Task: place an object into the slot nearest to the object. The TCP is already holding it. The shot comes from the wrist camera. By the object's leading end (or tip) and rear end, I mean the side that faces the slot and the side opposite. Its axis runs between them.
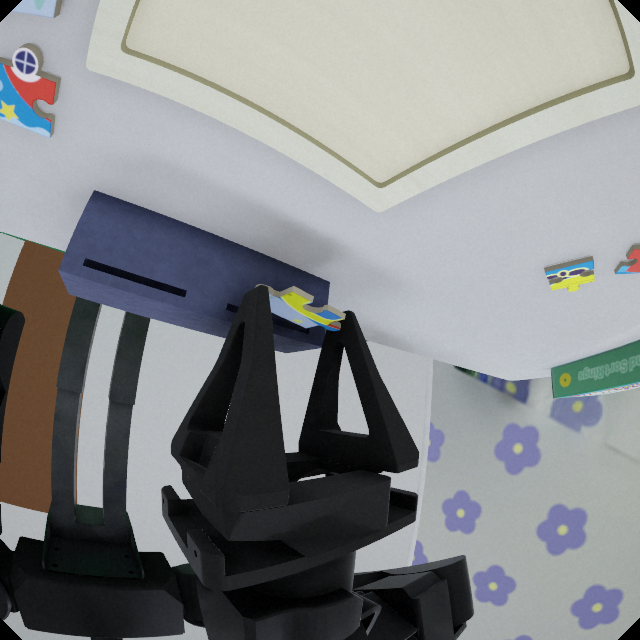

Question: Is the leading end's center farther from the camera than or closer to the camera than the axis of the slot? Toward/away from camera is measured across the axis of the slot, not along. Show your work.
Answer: Leading end at (283, 315), slot at (270, 319)
Gap along the axis ≈ 6.5 mm
Pushed straight in, it lands at (276, 317)
Its miss has a component of 6.3 px farther from the camera
Scale that way ≈ 1.68 px/mm
Offset = 6.3 / 1.68 = 3.8 mm
Answer: farther

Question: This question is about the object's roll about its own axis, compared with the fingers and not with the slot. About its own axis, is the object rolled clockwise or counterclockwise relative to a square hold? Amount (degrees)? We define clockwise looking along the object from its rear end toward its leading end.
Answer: 11° clockwise

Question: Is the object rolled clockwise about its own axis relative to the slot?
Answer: yes
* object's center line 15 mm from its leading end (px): (301, 309)
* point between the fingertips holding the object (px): (303, 301)
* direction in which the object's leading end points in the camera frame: [-0.64, 0.16, 0.75]
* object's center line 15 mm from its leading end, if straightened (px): (301, 309)
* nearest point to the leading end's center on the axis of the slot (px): (277, 317)
